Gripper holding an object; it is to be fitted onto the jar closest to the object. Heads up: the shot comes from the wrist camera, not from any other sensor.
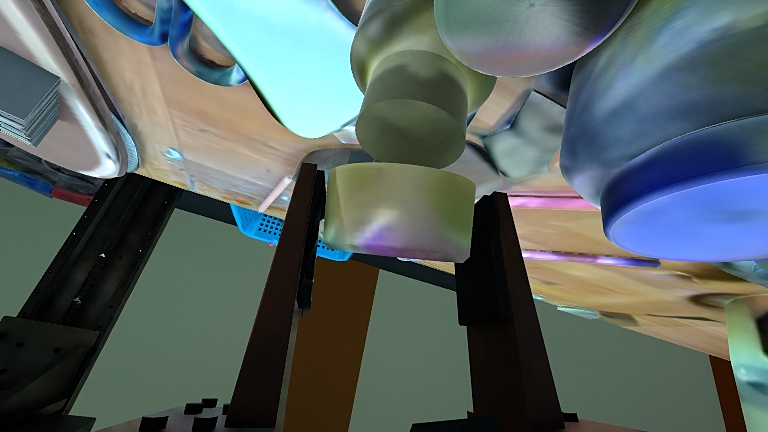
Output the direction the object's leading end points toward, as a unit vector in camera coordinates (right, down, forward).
[0.10, -0.99, 0.10]
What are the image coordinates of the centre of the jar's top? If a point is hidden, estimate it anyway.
(409, 141)
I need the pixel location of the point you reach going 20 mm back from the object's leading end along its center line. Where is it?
(394, 246)
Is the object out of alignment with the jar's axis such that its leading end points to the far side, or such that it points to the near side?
Near side
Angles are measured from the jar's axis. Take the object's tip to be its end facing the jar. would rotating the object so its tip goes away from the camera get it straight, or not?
yes
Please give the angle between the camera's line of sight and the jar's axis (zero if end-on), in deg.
52°
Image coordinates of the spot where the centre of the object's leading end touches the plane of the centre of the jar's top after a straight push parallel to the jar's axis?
(409, 140)
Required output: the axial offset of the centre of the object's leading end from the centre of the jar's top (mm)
17.7 mm
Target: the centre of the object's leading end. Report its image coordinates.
(400, 184)
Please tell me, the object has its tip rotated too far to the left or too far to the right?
Too far to the left.
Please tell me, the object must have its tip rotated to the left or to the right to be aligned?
To the right.
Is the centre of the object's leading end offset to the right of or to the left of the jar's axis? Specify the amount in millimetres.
Left, 0.2 mm
